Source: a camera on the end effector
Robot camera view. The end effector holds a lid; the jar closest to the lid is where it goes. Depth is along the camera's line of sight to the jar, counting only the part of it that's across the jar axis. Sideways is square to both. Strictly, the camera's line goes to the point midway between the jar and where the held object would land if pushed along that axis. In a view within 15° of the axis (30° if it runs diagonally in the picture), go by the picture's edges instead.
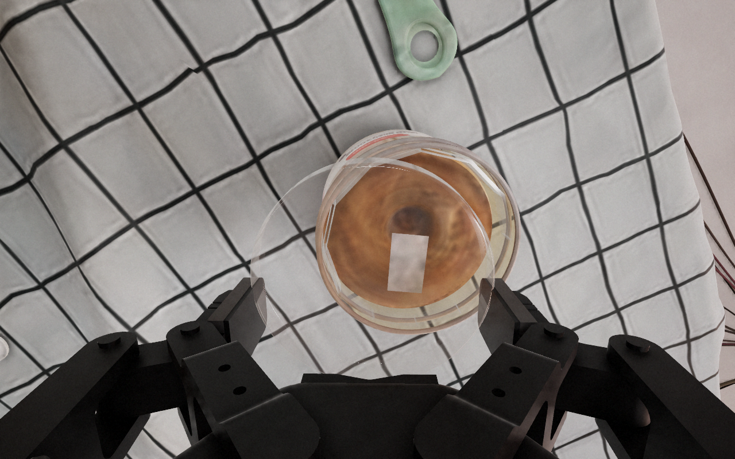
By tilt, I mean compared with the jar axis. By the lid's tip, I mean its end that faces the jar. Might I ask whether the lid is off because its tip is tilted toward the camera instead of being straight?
No
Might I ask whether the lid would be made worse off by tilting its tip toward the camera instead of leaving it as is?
No
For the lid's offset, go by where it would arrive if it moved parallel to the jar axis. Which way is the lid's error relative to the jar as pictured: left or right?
Left
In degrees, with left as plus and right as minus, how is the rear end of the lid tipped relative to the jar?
+6°
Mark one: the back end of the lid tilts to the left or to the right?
left
